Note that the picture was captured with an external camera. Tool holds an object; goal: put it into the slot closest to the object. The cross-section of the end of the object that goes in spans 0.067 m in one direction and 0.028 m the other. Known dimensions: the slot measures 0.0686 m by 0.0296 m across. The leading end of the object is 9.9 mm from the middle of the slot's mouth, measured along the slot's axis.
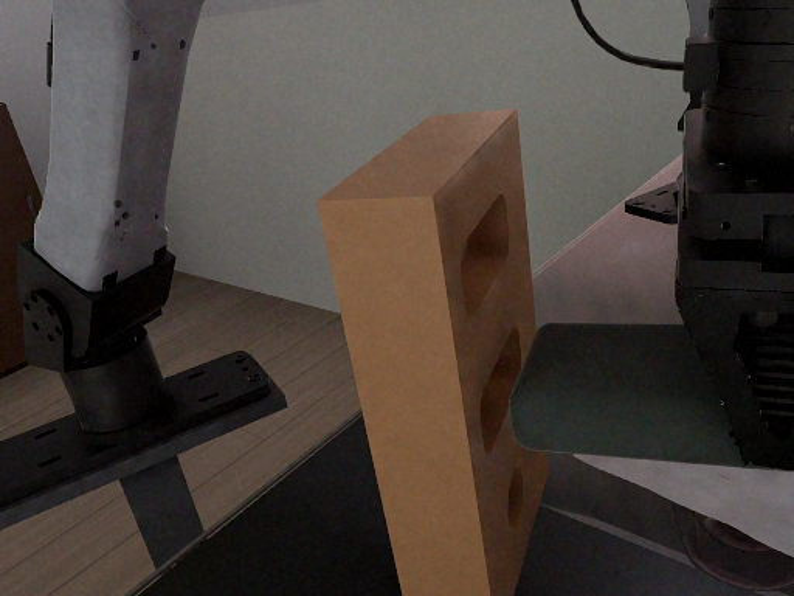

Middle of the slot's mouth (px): [502, 385]
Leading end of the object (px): [523, 381]
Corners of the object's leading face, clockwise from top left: [534, 327], [538, 365], [510, 442], [504, 400]
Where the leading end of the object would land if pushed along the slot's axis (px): [500, 379]
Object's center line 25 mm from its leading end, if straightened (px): [584, 385]
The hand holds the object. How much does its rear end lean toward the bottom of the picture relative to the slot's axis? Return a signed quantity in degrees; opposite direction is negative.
-1
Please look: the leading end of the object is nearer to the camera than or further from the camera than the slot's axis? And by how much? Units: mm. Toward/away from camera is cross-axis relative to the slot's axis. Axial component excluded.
Can't tell exactly from this view: somewhere between 14.0 mm nearer and 3.0 mm nearer. I'd look again from closer, or from another side.
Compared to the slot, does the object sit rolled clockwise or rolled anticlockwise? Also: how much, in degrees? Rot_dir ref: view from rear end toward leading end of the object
1° clockwise
